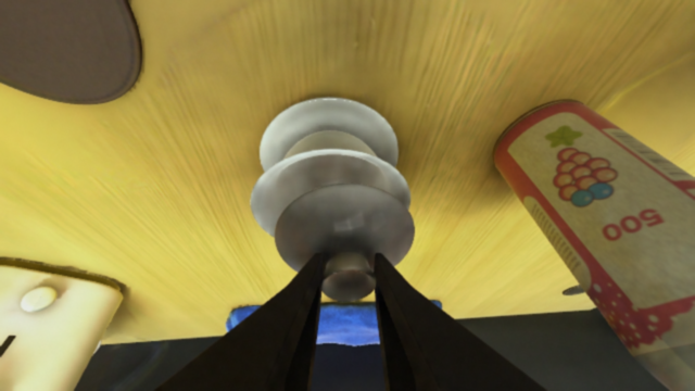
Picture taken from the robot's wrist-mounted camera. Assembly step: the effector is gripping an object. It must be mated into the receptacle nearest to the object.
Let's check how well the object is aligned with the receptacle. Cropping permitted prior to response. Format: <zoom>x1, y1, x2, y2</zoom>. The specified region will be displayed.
<zoom>180, 90, 450, 360</zoom>
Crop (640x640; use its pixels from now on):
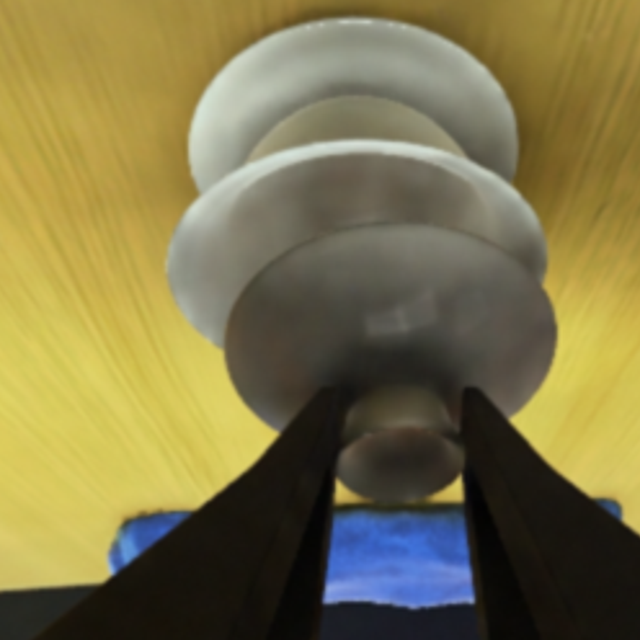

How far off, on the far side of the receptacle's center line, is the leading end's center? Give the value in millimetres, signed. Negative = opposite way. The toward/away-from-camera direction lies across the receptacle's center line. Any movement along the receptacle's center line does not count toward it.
+6

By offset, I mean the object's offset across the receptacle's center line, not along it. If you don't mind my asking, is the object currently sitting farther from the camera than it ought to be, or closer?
farther

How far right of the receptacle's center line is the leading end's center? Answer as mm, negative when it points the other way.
+6

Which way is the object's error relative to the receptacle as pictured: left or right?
Right

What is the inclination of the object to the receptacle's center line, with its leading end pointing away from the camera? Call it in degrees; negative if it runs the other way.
+12
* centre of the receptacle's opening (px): [361, 290]
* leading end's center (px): [392, 354]
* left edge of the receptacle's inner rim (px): [184, 301]
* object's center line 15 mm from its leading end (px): [396, 407]
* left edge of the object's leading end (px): [227, 364]
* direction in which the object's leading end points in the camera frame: [-0.06, -0.59, 0.80]
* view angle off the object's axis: 47°
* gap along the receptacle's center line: 15 mm
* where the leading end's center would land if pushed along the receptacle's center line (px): [388, 303]
